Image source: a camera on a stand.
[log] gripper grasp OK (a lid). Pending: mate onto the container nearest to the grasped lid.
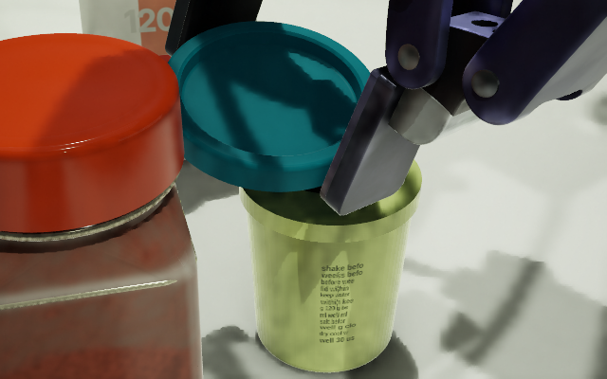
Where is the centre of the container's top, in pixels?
(330, 172)
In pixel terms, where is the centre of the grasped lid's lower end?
(269, 112)
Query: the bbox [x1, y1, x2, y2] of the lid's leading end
[160, 42, 375, 191]
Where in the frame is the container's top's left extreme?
(238, 171)
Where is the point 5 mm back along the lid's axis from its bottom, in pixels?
(271, 96)
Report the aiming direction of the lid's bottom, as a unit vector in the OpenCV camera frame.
[-0.13, 0.67, 0.73]
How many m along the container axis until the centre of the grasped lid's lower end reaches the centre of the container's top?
0.0199 m
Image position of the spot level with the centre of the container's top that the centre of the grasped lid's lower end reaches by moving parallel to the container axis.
(269, 183)
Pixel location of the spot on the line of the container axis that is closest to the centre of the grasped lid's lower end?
(333, 102)
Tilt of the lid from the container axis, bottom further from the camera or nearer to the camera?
further
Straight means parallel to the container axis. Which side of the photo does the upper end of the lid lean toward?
The right.
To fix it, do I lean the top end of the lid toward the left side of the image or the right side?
Left side
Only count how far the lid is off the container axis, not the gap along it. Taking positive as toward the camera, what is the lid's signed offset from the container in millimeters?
+5.5 mm
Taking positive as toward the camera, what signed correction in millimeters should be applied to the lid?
-5.5 mm
